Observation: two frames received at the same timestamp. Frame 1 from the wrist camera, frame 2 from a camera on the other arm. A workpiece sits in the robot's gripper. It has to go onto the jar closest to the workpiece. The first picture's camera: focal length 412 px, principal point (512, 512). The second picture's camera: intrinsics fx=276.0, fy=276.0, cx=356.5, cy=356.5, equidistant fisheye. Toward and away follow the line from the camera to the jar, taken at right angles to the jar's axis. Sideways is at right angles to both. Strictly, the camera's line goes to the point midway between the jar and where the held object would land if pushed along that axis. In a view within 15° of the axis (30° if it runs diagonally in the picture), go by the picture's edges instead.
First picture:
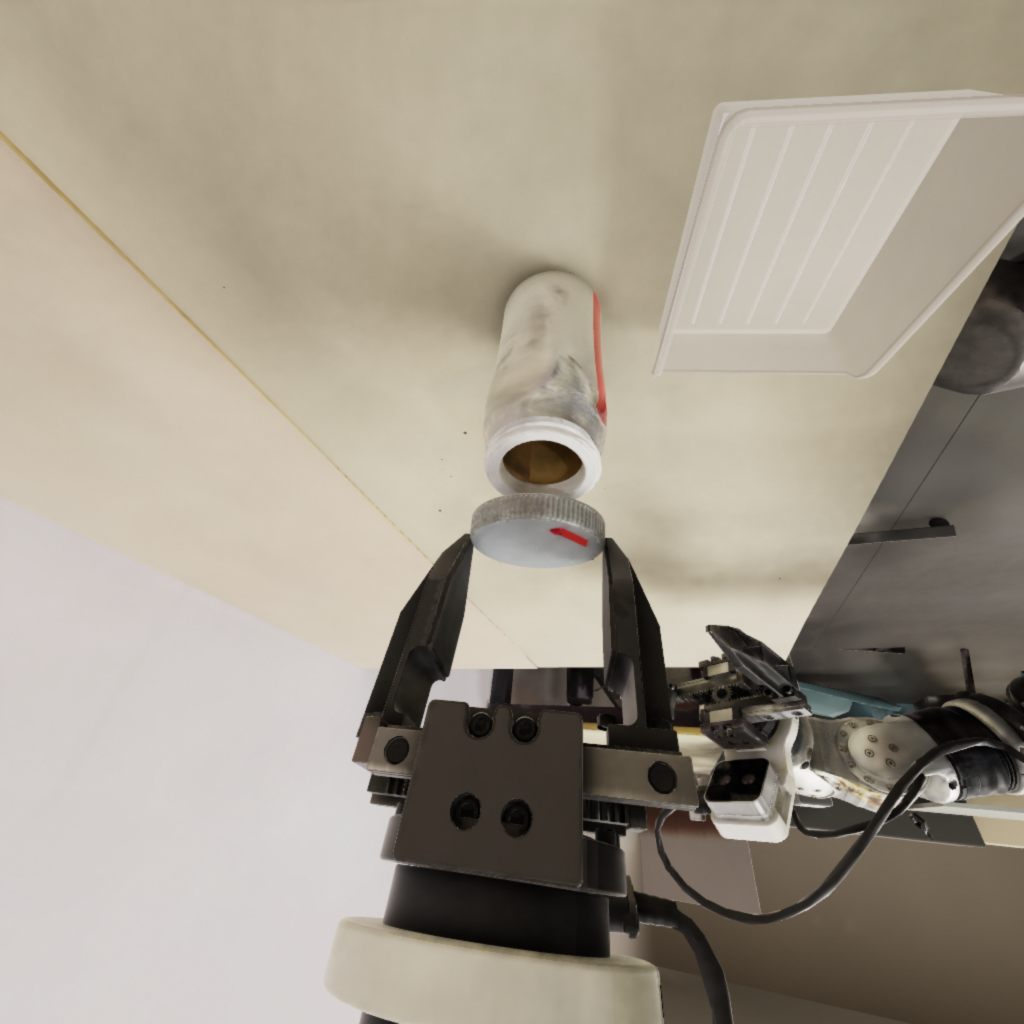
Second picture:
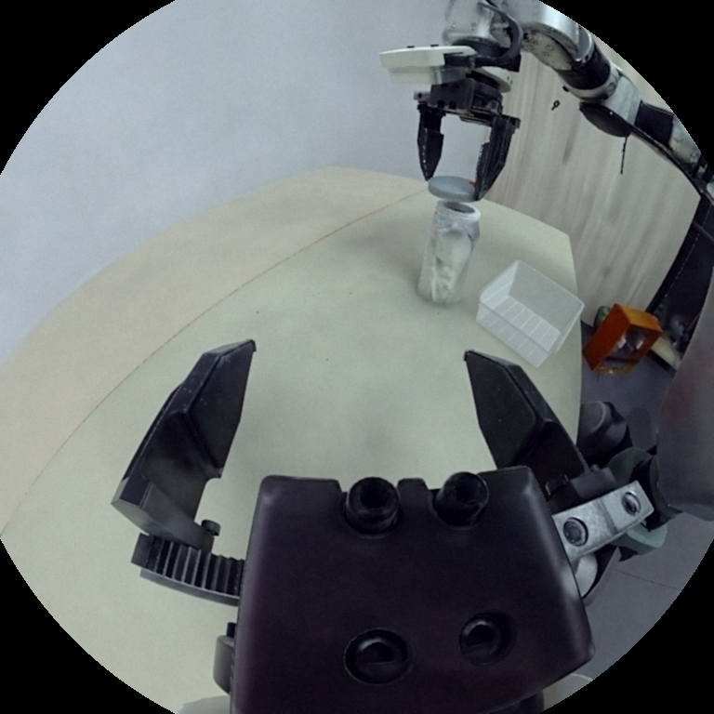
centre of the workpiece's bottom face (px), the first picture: (537, 524)
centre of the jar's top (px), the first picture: (541, 473)
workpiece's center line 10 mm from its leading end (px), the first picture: (536, 549)
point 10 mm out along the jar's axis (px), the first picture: (539, 494)
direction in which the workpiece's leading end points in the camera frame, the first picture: [0.08, -0.89, 0.45]
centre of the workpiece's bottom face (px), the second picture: (454, 192)
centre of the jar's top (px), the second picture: (458, 206)
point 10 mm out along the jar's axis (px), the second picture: (460, 197)
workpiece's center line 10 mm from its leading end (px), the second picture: (455, 182)
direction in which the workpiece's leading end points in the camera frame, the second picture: [0.10, 0.57, 0.82]
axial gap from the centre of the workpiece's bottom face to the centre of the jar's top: 16.2 mm
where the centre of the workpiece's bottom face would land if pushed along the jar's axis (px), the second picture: (452, 207)
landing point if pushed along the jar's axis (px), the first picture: (540, 491)

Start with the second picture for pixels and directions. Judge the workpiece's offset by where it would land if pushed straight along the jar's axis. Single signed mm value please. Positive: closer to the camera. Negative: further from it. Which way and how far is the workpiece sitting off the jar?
9.6

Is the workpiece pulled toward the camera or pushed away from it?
pulled

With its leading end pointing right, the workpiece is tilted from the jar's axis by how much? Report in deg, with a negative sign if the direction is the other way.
4

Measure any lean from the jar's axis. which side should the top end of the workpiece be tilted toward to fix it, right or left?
right

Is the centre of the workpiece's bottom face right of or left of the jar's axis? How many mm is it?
6.1 mm left

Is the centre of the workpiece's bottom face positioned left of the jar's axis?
yes

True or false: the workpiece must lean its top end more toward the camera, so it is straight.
False

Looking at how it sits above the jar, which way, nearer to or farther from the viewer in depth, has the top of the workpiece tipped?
Toward the viewer
